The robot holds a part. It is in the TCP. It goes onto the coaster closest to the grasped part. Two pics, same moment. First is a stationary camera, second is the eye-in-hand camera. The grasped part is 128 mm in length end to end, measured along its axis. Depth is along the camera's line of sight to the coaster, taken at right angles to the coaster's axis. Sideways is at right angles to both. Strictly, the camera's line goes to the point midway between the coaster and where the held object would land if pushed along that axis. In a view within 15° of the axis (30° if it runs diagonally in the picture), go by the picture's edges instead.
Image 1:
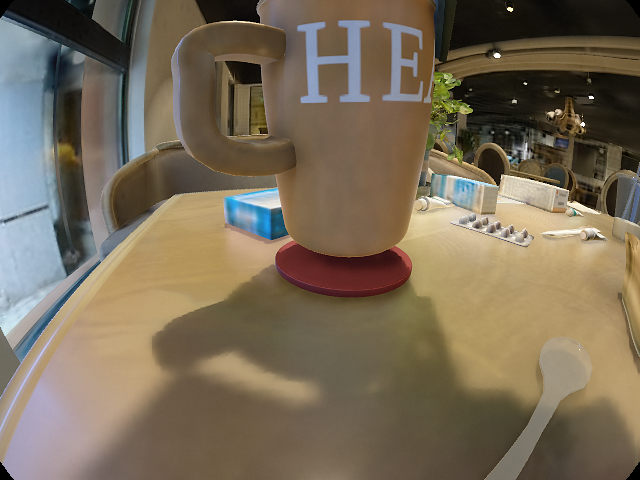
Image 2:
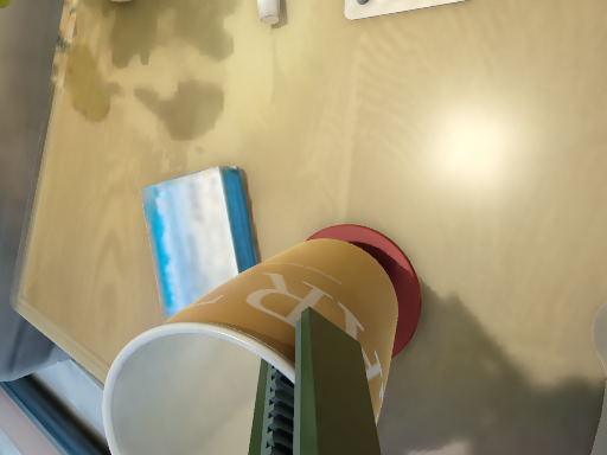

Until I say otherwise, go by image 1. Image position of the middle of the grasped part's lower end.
(346, 223)
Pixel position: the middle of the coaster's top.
(344, 254)
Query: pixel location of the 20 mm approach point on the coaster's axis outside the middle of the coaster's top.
(346, 224)
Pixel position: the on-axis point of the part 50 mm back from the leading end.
(347, 143)
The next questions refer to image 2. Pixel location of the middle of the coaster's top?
(347, 296)
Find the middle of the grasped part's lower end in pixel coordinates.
(331, 301)
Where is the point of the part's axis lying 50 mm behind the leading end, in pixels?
(301, 341)
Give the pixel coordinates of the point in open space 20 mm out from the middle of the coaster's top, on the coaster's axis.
(333, 303)
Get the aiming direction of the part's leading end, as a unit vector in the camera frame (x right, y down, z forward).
[0.34, -0.23, 0.91]
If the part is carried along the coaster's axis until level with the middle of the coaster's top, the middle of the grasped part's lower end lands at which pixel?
(345, 294)
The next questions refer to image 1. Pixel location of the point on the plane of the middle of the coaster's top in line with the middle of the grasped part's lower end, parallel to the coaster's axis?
(344, 253)
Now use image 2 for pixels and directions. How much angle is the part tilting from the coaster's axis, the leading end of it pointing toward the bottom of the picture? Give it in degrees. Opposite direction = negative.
-12
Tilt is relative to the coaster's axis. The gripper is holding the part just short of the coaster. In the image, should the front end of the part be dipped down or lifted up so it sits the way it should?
down
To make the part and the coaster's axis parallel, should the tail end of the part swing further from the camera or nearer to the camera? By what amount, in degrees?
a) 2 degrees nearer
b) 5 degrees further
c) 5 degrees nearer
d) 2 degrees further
d
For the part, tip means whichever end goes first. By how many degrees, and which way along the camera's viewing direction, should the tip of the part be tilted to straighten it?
2° toward the camera
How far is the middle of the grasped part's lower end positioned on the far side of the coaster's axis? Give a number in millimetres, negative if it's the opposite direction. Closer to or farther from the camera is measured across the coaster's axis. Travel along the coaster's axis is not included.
0
